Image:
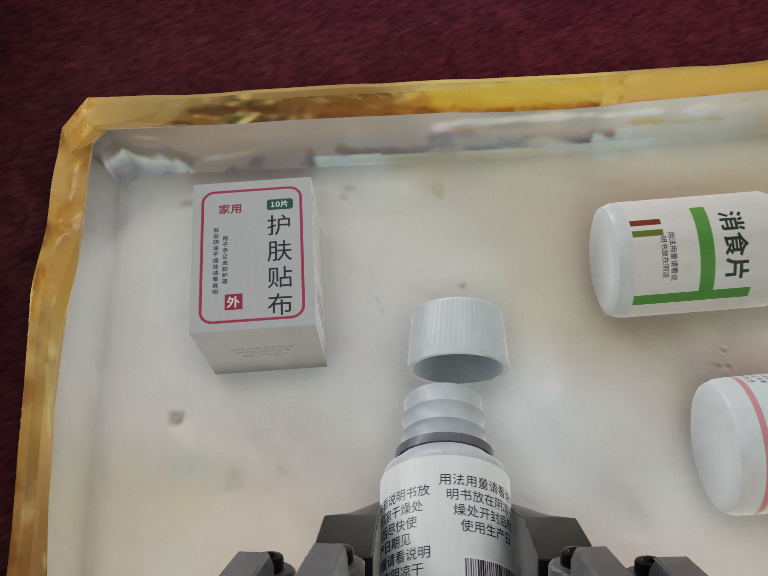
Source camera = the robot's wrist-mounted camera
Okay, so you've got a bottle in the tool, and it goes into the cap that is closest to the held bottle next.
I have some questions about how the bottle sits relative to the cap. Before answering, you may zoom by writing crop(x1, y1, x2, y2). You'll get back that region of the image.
crop(240, 196, 620, 576)
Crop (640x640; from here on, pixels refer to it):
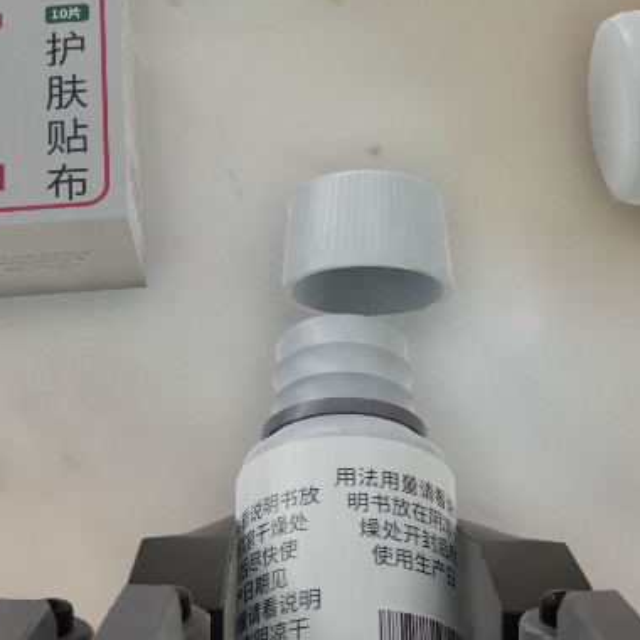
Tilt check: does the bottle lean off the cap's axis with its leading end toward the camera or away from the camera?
Away
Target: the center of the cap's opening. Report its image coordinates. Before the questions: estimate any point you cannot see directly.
(367, 292)
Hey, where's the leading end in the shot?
(341, 348)
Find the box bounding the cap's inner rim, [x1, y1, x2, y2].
[290, 266, 444, 315]
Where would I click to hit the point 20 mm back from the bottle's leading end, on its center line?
(344, 460)
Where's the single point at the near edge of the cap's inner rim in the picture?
(367, 265)
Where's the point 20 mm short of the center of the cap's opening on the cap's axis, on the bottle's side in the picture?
(369, 410)
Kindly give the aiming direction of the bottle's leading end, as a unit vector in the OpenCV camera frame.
[0.02, -0.79, 0.62]
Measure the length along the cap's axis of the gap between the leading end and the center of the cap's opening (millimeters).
9.7
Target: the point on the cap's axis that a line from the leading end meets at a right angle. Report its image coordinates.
(368, 348)
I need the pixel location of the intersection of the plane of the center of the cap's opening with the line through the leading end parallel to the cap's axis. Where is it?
(340, 292)
